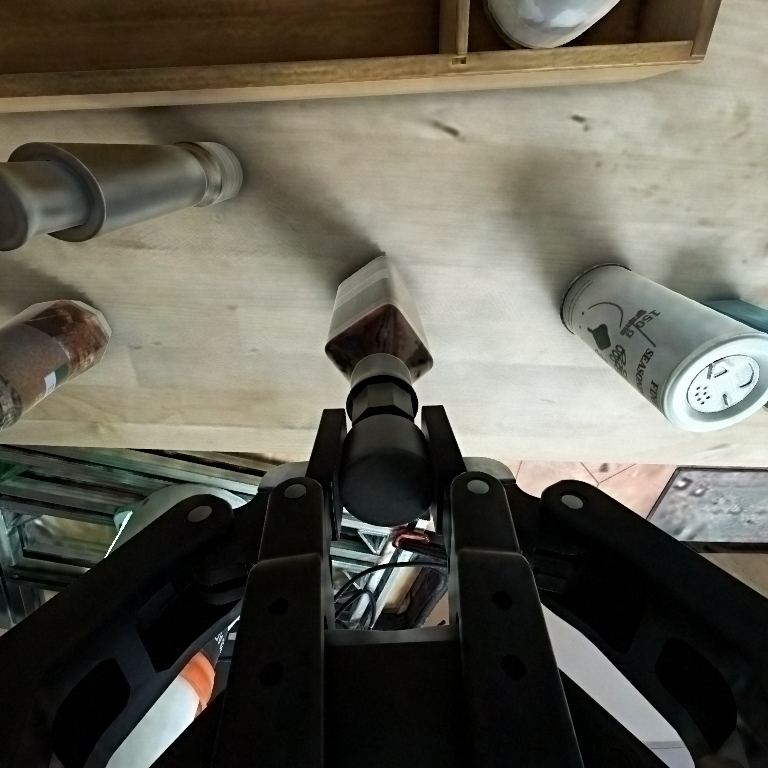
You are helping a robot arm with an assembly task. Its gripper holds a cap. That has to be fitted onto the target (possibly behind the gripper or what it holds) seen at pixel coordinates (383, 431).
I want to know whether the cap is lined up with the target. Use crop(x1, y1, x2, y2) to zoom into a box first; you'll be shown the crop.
crop(350, 380, 490, 520)
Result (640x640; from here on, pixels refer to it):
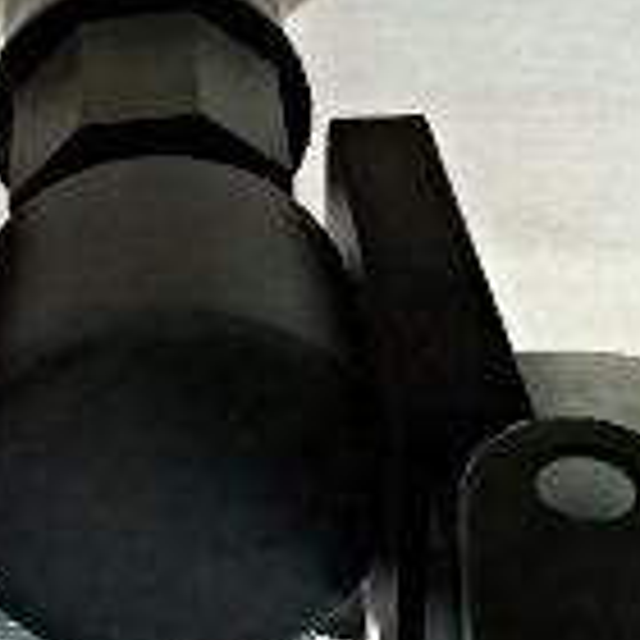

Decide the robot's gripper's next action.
Swing the cap's tail end 5° farther from the camera, pivoting on its leading end. Then slide it straight on.

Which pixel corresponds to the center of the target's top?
(155, 235)

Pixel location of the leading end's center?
(162, 326)

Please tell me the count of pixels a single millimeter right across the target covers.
13.7

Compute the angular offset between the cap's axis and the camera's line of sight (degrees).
36°

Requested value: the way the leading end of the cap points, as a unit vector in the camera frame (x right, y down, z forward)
[-0.02, -0.44, 0.90]

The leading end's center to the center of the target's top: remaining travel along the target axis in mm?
10.1 mm

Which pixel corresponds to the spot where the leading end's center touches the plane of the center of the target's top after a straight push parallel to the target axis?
(157, 233)

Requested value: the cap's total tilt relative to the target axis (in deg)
5°
